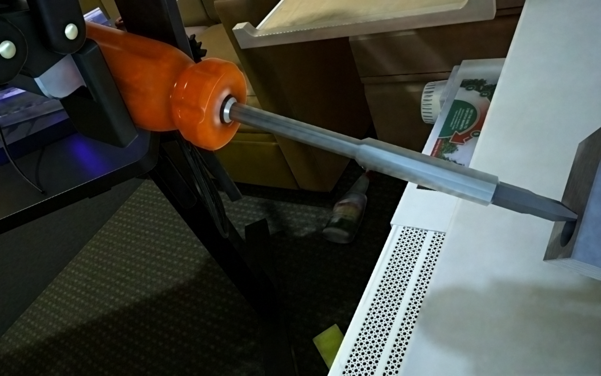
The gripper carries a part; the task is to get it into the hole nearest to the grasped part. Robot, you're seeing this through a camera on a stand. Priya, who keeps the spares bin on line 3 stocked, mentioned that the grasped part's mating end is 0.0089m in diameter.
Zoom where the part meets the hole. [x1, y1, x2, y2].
[391, 100, 601, 310]
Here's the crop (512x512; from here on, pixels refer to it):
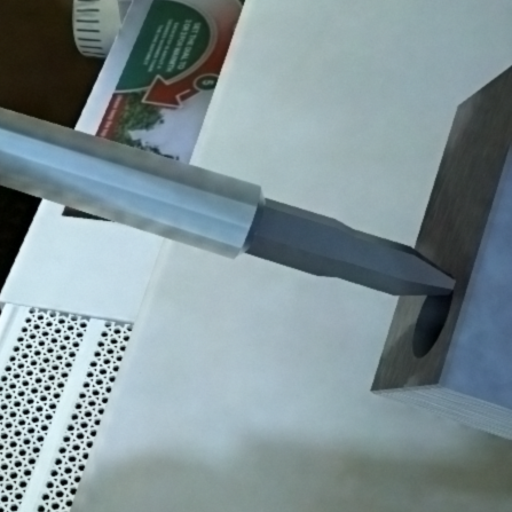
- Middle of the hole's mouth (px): (432, 315)
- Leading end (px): (451, 286)
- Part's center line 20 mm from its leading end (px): (261, 227)
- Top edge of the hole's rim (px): (448, 272)
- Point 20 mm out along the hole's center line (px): (253, 259)
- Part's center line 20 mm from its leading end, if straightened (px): (261, 228)
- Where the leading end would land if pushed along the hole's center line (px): (465, 290)
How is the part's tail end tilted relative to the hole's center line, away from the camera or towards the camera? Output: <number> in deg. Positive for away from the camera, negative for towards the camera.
0
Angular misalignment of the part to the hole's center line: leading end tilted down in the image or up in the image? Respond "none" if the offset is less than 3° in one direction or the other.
none
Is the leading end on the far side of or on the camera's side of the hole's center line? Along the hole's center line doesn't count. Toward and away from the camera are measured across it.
Camera's side
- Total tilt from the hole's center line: 0°
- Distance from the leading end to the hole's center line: 8.5 mm
